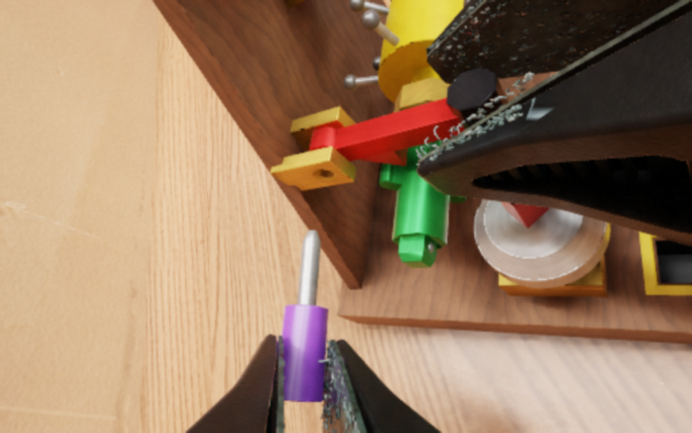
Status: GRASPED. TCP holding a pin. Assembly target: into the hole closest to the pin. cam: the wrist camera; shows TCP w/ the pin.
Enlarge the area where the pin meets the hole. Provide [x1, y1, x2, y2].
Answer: [200, 80, 450, 330]
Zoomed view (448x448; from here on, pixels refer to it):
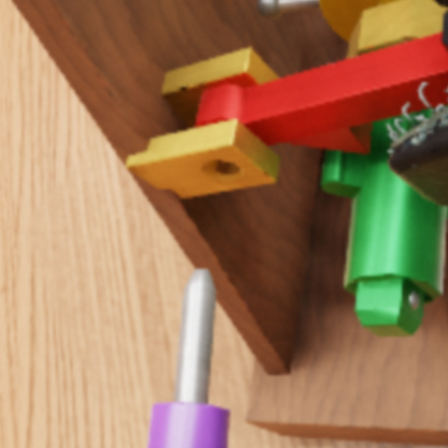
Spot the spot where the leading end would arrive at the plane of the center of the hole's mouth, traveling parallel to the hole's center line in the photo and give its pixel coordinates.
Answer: x=223, y=157
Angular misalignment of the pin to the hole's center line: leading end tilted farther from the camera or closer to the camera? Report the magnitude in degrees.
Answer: 0.4° closer
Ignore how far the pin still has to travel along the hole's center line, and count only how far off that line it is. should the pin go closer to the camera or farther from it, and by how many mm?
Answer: farther from the camera, 5.7 mm
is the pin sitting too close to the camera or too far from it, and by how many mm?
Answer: too close to the camera, 5.7 mm
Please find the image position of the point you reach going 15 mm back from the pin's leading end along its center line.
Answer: x=195, y=351
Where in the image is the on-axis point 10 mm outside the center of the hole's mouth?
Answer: x=214, y=215
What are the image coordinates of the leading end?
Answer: x=201, y=270
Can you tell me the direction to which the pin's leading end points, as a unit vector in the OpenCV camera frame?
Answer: [0.05, -0.93, 0.36]
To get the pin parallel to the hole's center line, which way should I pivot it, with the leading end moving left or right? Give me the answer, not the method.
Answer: right
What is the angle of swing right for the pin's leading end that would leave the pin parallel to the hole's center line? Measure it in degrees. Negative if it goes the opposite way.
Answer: 5.6
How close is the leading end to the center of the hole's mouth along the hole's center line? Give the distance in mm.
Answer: 23.7 mm
